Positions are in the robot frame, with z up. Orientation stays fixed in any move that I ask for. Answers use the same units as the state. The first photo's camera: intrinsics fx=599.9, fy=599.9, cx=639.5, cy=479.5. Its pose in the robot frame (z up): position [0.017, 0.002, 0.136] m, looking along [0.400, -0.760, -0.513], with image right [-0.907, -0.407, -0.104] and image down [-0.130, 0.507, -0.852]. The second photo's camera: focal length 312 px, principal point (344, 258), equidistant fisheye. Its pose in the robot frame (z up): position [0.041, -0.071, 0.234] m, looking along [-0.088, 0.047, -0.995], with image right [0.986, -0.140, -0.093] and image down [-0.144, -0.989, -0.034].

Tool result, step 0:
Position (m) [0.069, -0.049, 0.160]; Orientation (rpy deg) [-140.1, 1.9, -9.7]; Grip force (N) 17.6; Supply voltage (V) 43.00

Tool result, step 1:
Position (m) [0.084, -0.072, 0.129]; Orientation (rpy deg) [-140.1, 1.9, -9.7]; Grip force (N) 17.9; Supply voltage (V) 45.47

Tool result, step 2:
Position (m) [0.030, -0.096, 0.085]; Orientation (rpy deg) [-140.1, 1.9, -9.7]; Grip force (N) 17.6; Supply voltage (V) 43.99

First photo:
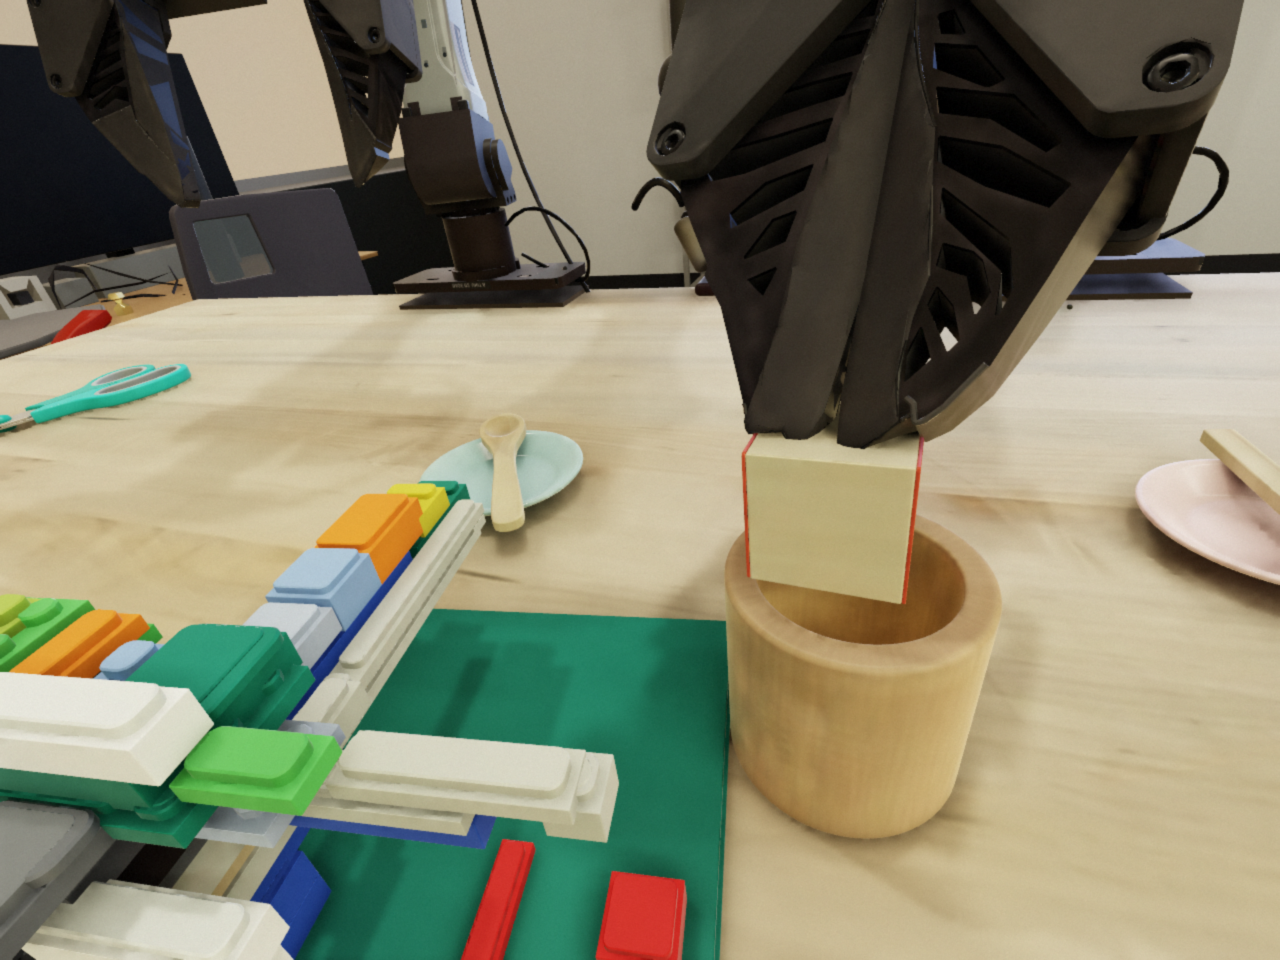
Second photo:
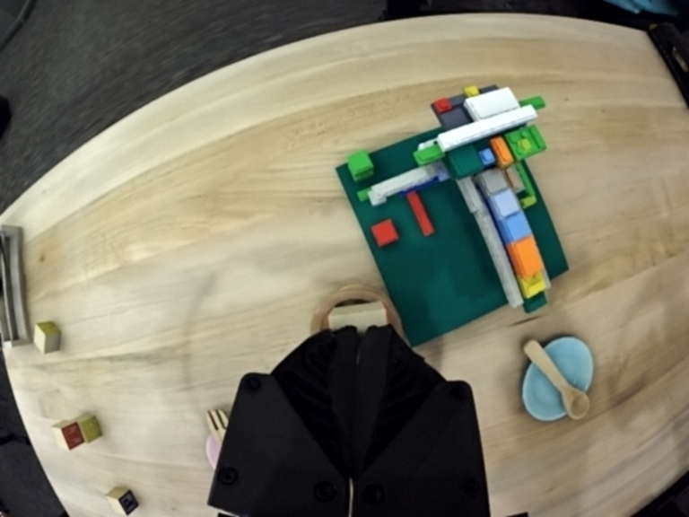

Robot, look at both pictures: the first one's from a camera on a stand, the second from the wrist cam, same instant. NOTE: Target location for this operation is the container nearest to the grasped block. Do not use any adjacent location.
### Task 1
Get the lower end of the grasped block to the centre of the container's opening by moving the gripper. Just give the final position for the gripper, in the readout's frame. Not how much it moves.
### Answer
[0.026, -0.101, 0.077]

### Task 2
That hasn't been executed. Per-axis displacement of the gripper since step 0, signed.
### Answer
[-0.039, -0.047, -0.075]

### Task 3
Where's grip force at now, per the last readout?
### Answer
17.6 N

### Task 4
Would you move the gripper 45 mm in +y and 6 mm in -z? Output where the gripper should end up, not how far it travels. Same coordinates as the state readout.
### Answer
[0.030, -0.051, 0.079]
